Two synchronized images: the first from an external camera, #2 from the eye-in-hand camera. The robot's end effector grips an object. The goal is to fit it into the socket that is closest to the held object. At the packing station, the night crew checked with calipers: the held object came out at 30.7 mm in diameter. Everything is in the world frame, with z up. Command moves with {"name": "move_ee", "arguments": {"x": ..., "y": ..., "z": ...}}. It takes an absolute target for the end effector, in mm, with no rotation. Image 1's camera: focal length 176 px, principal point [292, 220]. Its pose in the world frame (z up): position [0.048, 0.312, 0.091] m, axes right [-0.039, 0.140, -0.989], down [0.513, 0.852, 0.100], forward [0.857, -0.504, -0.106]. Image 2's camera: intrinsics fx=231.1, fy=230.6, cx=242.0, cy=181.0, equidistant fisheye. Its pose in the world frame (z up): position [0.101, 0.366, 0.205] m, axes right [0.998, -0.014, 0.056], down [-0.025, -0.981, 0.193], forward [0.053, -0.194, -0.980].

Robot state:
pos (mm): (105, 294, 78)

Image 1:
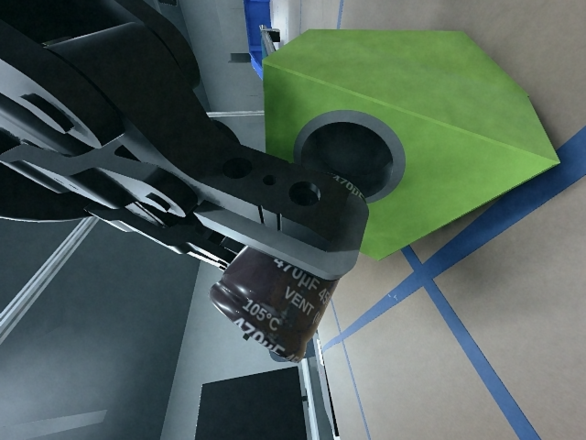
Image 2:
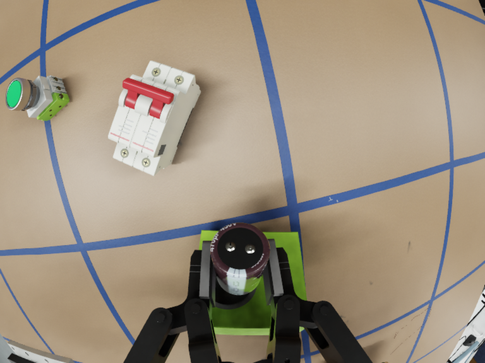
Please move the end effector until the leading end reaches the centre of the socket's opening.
{"name": "move_ee", "arguments": {"x": 97, "y": 283, "z": 72}}
